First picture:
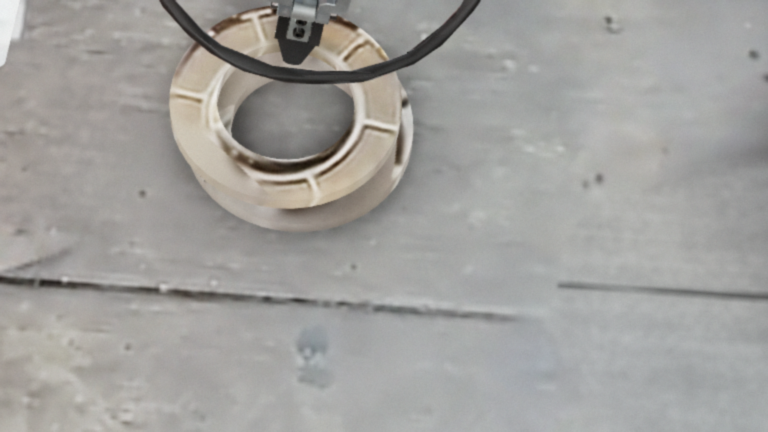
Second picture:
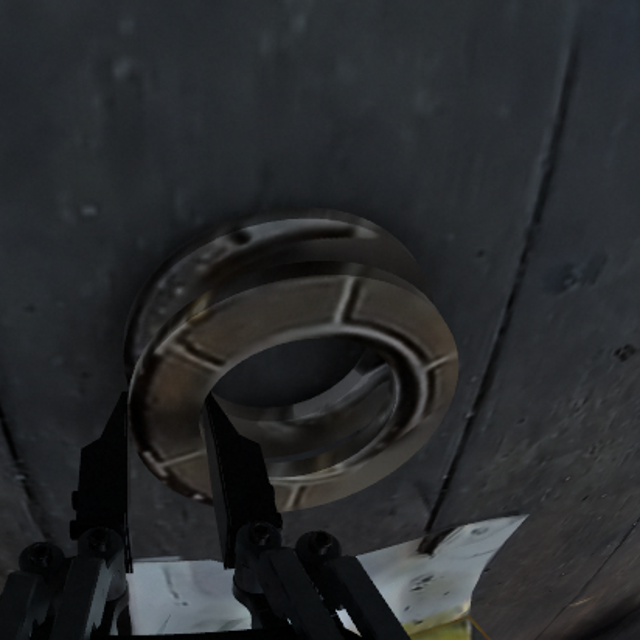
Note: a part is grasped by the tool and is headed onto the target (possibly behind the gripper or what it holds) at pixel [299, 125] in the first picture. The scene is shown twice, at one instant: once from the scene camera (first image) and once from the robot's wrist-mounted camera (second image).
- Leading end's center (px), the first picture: (285, 109)
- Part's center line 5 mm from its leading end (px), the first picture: (286, 103)
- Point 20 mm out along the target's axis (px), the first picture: (298, 101)
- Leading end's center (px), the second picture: (296, 400)
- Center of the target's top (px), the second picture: (285, 357)
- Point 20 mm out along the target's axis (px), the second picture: (299, 401)
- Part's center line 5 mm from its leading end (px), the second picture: (299, 411)
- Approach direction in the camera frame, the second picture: [-0.16, -0.47, 0.87]
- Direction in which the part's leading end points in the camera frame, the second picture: [-0.16, -0.46, 0.88]
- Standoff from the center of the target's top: 14 mm
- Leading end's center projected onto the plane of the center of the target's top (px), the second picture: (287, 370)
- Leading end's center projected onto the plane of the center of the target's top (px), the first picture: (286, 125)
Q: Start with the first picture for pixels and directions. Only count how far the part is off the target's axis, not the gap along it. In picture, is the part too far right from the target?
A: No
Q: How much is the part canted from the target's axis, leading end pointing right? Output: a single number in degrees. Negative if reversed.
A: -1
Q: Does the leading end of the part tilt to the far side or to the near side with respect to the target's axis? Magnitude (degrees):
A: 0°
